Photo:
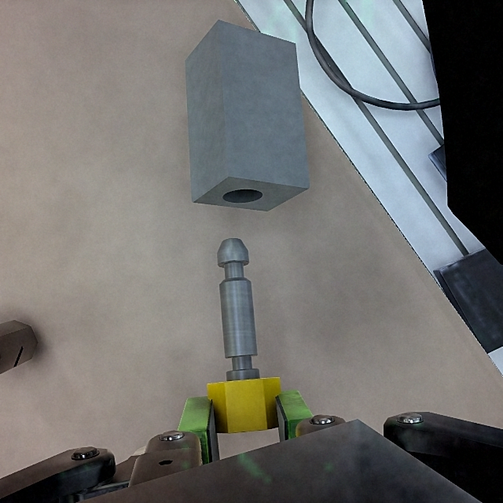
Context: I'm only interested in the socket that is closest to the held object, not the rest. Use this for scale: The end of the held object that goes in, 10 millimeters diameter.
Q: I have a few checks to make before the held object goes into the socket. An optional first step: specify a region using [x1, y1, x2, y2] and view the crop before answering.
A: [90, 100, 340, 350]
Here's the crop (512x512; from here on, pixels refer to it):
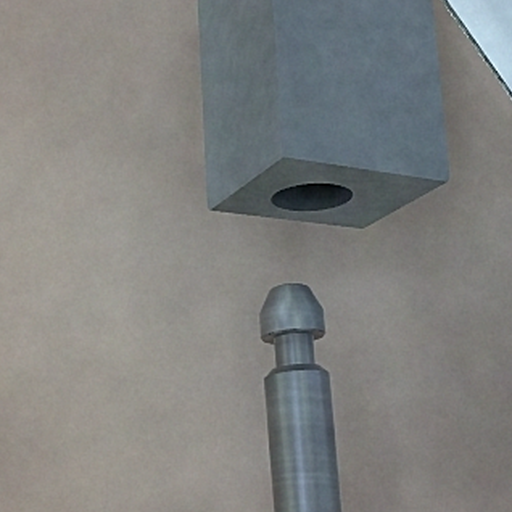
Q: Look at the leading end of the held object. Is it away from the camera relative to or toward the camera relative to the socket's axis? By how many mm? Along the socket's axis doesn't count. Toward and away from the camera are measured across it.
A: 3 mm away
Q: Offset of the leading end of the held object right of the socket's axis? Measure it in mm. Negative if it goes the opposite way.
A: -4
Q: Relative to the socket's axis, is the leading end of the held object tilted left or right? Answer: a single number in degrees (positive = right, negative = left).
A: -1
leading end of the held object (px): x=289, y=287
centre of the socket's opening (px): x=311, y=197
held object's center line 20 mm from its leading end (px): x=300, y=417
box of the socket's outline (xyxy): [270, 183, 353, 211]
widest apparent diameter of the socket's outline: 82 px
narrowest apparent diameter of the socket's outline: 27 px
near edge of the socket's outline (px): x=311, y=183
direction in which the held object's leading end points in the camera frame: [-0.09, -0.97, 0.23]
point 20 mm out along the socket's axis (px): x=320, y=324
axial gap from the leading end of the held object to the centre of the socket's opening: 13 mm
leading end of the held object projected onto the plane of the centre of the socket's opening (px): x=283, y=205
